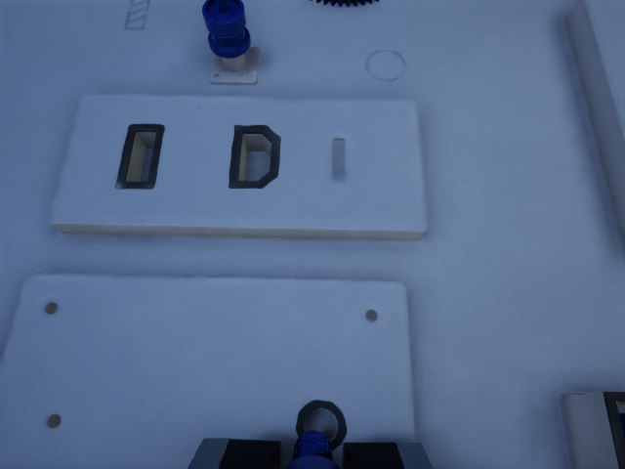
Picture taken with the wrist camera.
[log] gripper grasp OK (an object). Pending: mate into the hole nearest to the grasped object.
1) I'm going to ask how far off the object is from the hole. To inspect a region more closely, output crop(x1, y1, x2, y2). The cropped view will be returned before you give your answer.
crop(250, 359, 360, 469)
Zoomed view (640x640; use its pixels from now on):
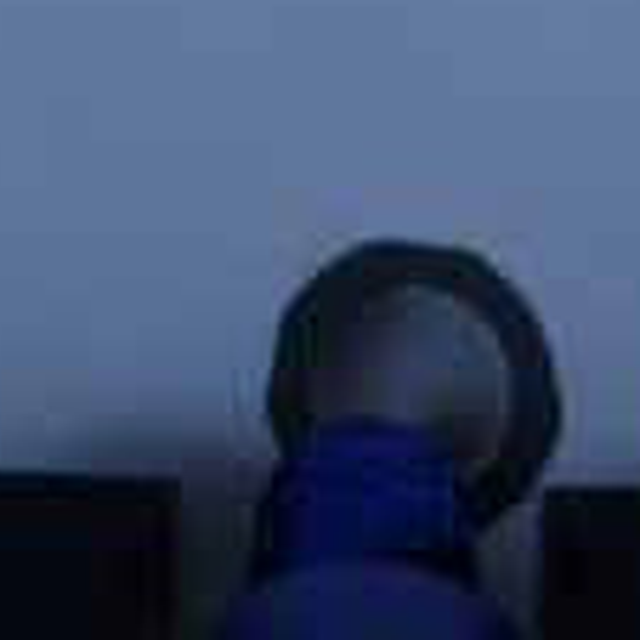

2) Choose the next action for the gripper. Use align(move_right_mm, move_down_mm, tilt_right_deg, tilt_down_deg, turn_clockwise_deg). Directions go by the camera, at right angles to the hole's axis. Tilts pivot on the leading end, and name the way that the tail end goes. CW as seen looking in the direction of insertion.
align(2.1, -4.3, 2, -17, 0)
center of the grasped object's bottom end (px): (364, 521)
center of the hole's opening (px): (412, 392)
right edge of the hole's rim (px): (512, 392)
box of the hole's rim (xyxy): [312, 287, 511, 503]
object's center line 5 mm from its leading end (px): (361, 573)
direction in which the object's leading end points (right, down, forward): [0.03, 0.09, 1.00]
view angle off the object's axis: 20°
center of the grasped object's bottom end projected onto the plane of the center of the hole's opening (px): (364, 499)
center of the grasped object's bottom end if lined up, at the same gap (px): (419, 400)
